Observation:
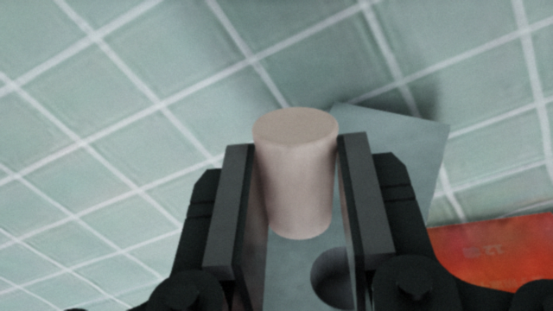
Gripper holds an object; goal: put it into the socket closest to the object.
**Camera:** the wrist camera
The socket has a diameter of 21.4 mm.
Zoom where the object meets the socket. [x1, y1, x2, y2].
[190, 41, 460, 311]
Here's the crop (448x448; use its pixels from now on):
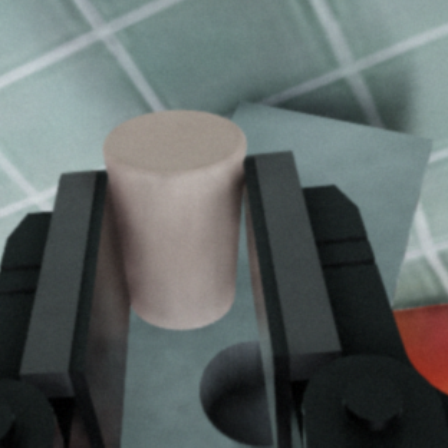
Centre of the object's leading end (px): (181, 296)
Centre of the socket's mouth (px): (258, 391)
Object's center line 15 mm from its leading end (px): (177, 213)
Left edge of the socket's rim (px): (199, 390)
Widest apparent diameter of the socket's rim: 121 px
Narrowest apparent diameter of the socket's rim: 105 px
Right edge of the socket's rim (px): (319, 392)
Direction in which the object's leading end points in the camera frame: [0.06, 0.86, 0.51]
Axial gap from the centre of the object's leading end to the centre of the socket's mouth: 31.5 mm
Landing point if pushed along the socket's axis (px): (189, 402)
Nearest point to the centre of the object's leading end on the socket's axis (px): (264, 284)
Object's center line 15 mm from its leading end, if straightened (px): (177, 231)
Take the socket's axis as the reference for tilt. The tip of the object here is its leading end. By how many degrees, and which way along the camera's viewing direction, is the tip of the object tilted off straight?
14° toward the camera
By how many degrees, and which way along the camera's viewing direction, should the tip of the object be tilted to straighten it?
14° away from the camera
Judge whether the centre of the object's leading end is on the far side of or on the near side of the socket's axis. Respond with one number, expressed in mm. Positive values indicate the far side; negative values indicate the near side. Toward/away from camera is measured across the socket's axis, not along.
-2.5
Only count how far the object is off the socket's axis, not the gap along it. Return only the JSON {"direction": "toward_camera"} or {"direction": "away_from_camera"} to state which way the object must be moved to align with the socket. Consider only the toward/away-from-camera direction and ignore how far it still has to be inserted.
{"direction": "away_from_camera"}
